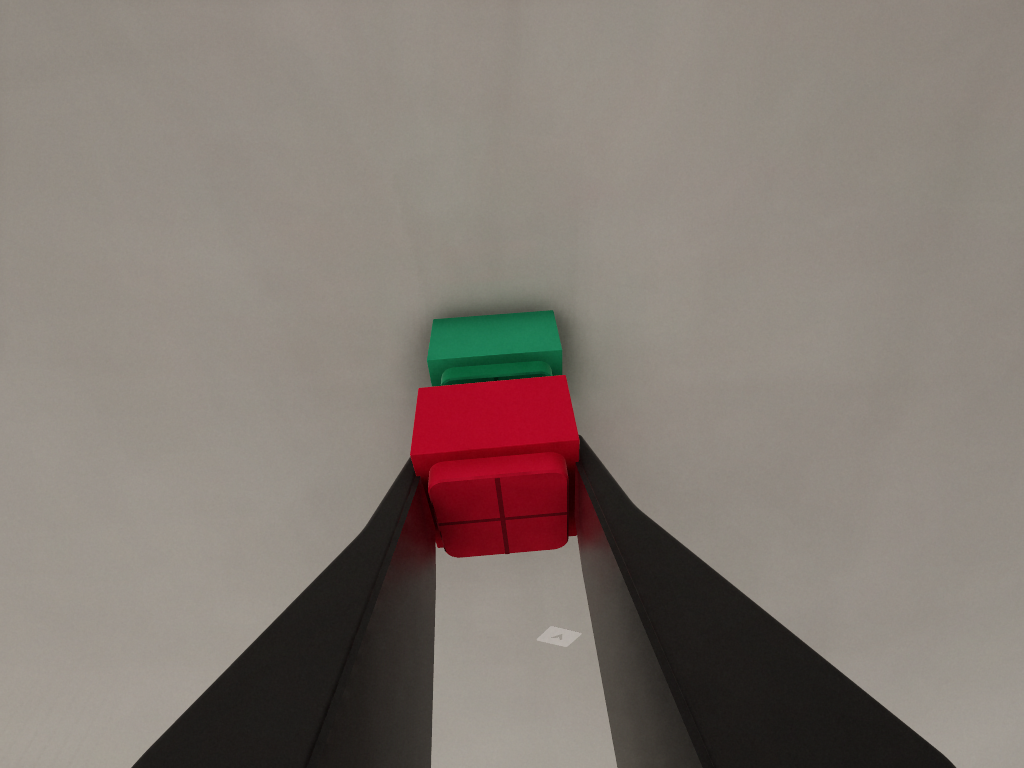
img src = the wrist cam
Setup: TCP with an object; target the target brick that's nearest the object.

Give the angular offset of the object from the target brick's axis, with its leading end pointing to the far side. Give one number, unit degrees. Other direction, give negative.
-3.7
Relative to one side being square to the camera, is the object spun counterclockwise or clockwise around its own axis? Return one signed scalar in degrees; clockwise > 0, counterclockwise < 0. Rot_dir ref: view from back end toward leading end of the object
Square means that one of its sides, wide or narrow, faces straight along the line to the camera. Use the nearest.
-2.9
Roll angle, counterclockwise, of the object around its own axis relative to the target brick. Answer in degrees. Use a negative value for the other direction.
0.7
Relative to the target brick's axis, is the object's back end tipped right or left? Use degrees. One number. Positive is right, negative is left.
0.6
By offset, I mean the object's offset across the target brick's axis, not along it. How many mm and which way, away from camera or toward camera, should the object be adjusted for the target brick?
1 mm away from the camera.
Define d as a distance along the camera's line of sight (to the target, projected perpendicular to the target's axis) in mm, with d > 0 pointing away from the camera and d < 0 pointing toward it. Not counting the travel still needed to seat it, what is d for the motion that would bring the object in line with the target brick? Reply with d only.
1
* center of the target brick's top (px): [500, 419]
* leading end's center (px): [498, 432]
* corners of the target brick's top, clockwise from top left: [437, 379], [554, 371], [555, 454], [452, 462]
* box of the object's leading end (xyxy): [418, 374, 565, 481]
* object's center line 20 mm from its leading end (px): [501, 502]
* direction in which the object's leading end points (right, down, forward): [-0.06, -0.65, 0.76]
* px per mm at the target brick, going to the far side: 3.1
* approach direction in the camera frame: [-0.05, -0.60, 0.80]
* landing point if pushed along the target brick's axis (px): [497, 416]
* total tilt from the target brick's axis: 3.7°
